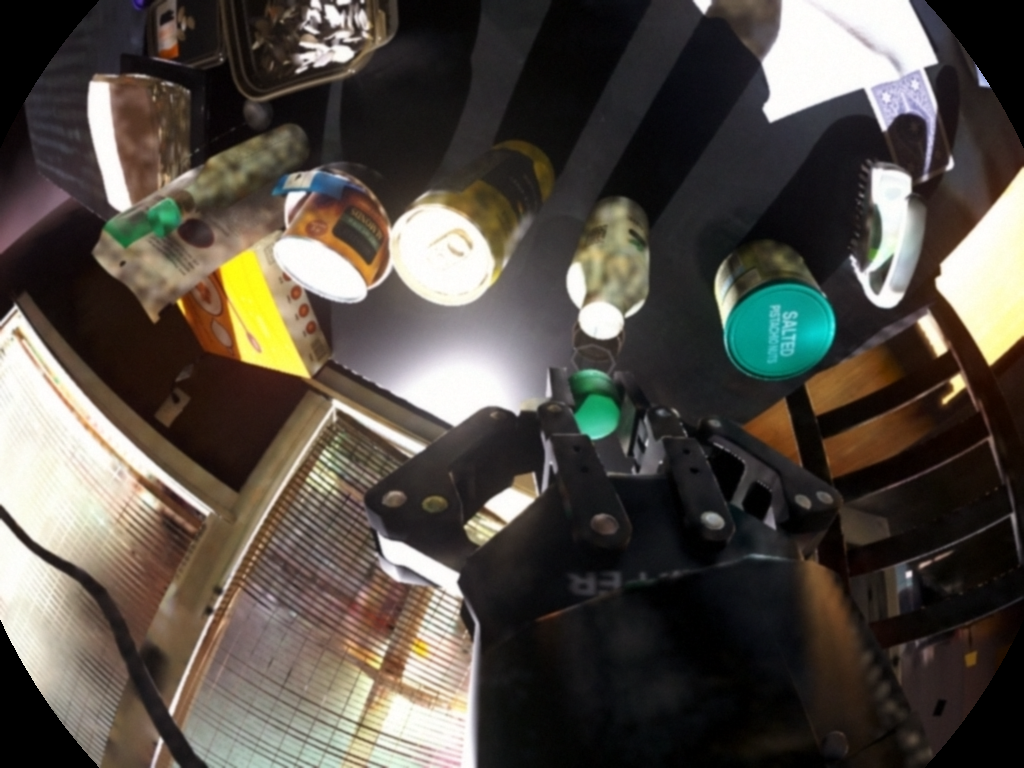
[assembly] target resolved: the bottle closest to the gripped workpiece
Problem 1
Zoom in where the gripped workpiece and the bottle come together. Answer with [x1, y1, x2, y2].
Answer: [530, 320, 680, 470]
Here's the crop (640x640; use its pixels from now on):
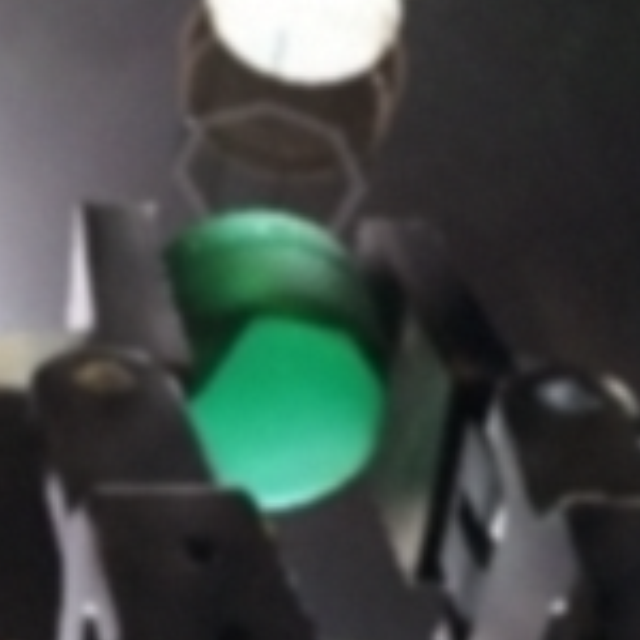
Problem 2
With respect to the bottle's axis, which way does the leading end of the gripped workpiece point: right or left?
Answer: Left
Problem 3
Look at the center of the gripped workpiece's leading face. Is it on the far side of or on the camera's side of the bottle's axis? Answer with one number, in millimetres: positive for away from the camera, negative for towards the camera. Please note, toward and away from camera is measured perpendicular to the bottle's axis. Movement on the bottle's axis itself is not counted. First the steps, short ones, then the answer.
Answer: Leading end at [247, 316], bottle at [267, 177]
Gap along the axis ≈ 9.9 mm
Pushed straight on, it lands at [261, 249]
Its miss has a component of 72.1 px away from the camera
Scale that way ≈ 6.69 px/mm
Offset = 72.1 / 6.69 = 10.8 mm
Answer: 10.8
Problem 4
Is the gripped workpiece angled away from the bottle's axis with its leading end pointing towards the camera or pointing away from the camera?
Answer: Away
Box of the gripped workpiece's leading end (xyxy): [130, 211, 364, 413]
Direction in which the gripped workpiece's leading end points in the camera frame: [0.04, -0.51, 0.86]
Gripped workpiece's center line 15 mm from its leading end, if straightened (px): [224, 425]
